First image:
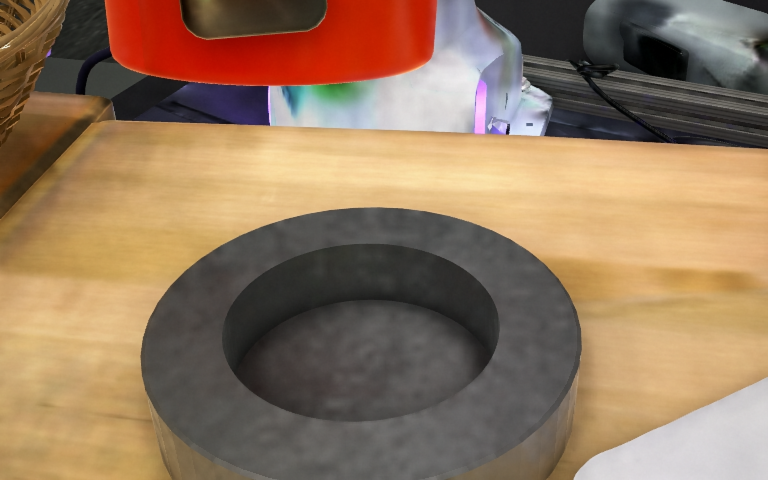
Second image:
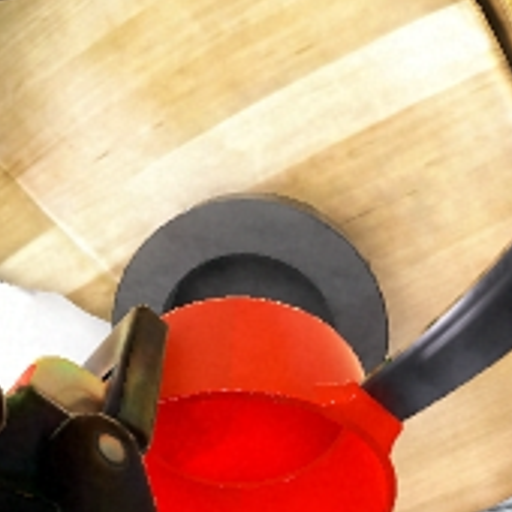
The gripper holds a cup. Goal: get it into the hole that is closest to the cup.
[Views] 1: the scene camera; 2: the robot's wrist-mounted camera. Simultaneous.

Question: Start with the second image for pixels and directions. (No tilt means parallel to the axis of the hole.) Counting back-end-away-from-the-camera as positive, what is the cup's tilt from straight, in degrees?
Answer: 11 degrees
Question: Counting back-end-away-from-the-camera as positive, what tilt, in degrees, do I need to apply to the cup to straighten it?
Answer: -11 degrees
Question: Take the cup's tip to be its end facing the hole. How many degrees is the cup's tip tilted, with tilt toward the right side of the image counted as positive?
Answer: -10°
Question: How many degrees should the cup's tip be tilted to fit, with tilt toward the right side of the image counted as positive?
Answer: 10°
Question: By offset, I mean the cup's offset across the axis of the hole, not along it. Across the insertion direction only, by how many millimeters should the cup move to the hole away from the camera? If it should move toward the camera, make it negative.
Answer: +13.6 mm
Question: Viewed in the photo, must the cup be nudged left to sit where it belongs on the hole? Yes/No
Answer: Yes
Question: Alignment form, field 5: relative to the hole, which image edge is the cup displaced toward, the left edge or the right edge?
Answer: Right edge
